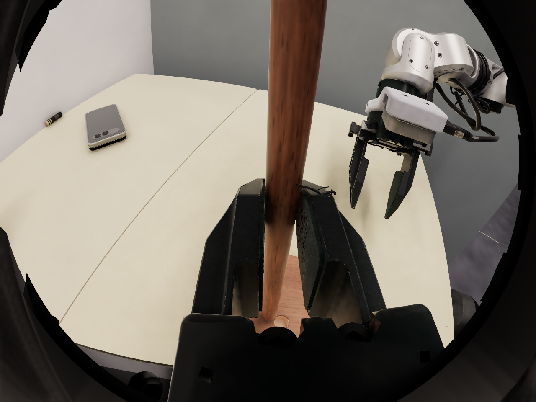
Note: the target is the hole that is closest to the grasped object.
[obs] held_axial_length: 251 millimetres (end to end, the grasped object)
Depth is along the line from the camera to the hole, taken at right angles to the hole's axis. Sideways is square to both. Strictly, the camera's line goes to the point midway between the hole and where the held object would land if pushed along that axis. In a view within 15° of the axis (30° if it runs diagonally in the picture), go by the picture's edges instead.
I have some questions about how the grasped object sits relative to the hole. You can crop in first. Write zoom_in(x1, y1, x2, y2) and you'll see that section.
zoom_in(220, 270, 320, 370)
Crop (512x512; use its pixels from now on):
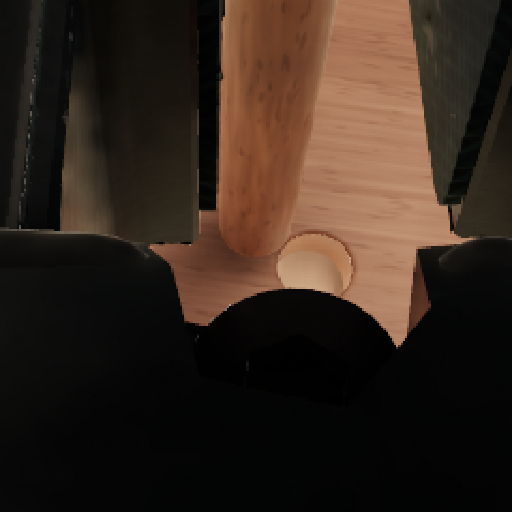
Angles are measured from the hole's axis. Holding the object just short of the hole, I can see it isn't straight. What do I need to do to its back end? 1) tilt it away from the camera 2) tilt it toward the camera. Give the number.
1
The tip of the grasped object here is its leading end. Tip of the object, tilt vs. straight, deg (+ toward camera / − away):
-6°
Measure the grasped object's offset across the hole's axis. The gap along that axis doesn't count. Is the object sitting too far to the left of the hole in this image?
Yes
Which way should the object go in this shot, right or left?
It should go right.
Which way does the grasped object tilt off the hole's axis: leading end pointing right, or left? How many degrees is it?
right, 3°
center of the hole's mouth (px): [315, 265]
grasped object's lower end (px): [255, 223]
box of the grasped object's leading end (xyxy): [218, 189, 291, 258]
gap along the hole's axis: 6.0 mm
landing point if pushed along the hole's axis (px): [251, 235]
